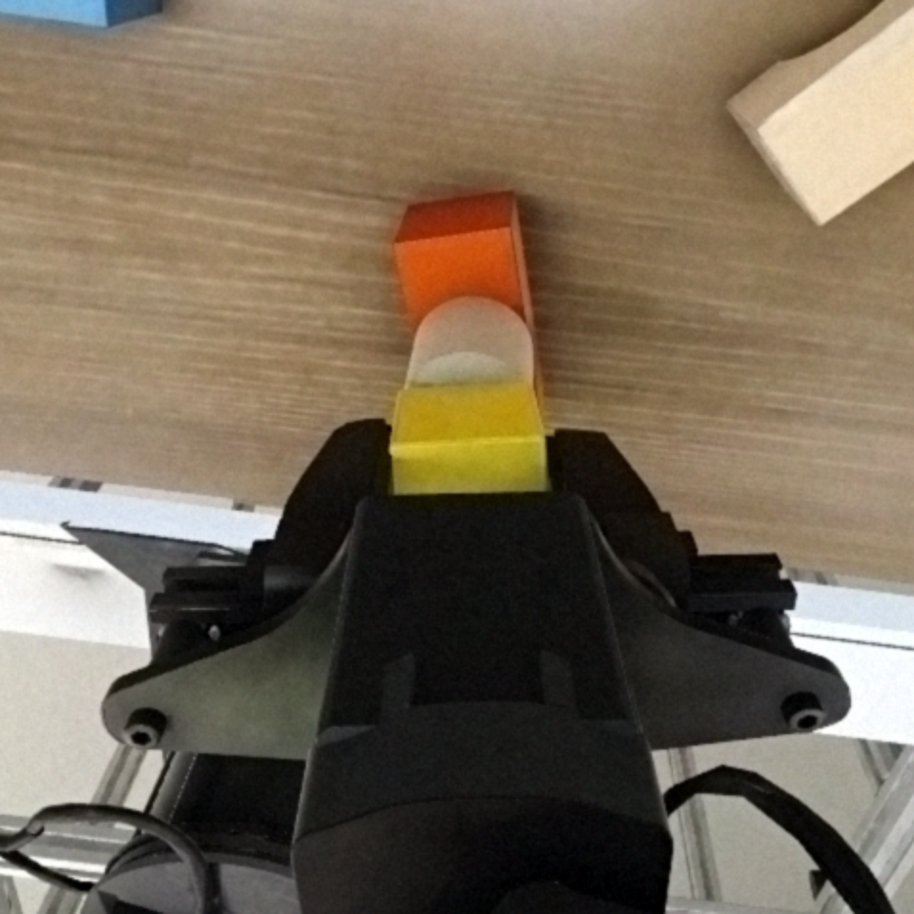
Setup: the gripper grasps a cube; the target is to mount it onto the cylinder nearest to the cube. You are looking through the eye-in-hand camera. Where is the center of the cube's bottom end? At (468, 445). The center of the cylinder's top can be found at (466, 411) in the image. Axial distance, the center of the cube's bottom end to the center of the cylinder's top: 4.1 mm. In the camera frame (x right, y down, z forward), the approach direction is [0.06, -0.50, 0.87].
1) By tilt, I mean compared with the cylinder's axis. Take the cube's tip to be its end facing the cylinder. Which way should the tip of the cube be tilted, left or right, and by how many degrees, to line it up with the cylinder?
Right, 3 degrees
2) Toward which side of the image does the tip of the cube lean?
Left
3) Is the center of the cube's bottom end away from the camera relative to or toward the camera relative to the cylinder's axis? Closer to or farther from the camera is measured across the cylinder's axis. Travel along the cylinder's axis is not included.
Away
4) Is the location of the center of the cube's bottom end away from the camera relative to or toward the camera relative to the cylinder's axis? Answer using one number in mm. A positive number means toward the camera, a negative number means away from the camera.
-6.2
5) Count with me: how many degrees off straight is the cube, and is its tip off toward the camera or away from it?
10 degrees, away from the camera.
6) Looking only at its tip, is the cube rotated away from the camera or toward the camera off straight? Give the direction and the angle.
Away from the camera, 10°
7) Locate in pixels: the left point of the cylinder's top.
(400, 404)
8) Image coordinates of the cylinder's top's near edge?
(472, 352)
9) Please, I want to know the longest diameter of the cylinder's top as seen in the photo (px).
133 px
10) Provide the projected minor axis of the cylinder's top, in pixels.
113 px
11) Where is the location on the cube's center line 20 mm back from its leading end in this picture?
(469, 487)
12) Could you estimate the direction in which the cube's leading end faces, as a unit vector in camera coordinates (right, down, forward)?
[-0.01, -0.35, 0.94]
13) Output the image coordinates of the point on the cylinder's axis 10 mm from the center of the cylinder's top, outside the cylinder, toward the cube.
(464, 436)
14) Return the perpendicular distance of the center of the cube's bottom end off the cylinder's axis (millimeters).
6.3 mm
